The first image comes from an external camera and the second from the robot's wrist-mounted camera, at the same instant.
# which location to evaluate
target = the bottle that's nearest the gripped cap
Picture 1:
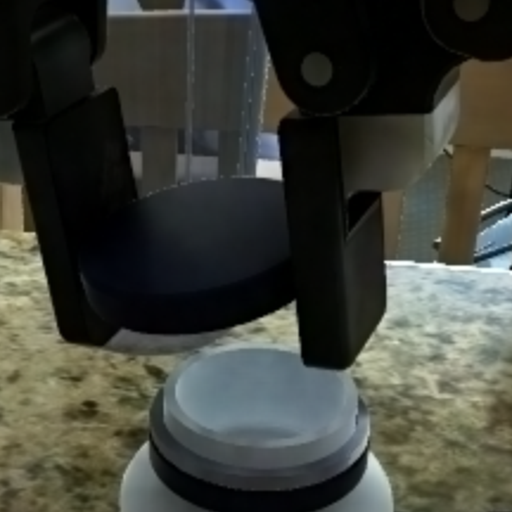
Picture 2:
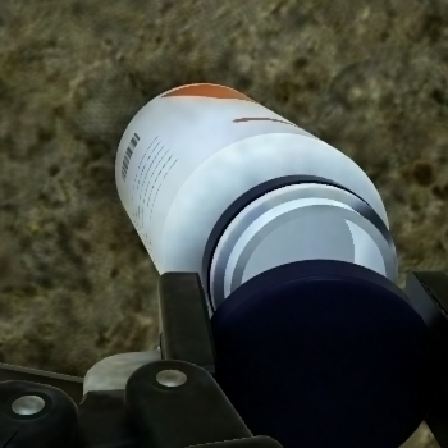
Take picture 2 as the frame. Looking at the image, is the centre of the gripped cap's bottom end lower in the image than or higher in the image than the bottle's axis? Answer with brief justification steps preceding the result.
Leading end at (312, 361), bottle at (314, 287)
Gap along the axis ≈ 22.7 mm
Pushed straight on, it lands at (271, 309)
Its miss has a component of 19.8 px toward the bottom of the picture
Scale that way ≈ 4.92 px/mm
Offset = 19.8 / 4.92 = 4.0 mm
Answer: lower

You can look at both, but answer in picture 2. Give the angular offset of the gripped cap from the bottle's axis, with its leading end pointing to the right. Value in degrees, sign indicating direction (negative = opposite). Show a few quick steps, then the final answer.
Leading end at (312, 361)
10 mm back along its center line: (324, 397)
If it were straight, that would be at (333, 388)
The difference has a component of 8.8 px to the left
At about 6.1 px/mm, that's 8.8 / 6.1 = 1.4 mm
Its rear end leans asin(1.4 / 10) = 8° that way, so its leading end points to the right
Answer: 8

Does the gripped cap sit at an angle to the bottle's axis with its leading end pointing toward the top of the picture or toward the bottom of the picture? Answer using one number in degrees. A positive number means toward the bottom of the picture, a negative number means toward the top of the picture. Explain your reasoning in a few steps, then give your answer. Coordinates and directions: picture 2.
Leading end at (312, 361)
10 mm back along its center line: (324, 397)
If it were straight, that would be at (333, 388)
The difference has a component of 8.1 px toward the bottom of the picture
At about 5.85 px/mm, that's 8.1 / 5.85 = 1.4 mm
Its rear end leans asin(1.4 / 10) = 8° that way, so its leading end points toward the top of the picture
Answer: -8
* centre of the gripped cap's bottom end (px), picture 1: (207, 267)
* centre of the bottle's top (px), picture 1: (260, 390)
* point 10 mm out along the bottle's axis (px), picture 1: (263, 339)
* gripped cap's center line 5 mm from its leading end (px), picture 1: (201, 238)
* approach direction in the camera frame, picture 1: [-0.02, 0.83, 0.56]
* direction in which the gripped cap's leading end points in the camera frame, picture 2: [0.00, -0.34, 0.94]
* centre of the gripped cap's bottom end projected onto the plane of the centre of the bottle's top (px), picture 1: (206, 389)

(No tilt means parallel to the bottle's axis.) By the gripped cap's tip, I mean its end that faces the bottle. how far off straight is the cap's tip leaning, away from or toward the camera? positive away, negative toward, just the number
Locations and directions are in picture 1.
+4°

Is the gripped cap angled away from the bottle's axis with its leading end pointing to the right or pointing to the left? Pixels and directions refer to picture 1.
right

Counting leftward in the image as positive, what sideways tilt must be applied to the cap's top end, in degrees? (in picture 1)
-11°
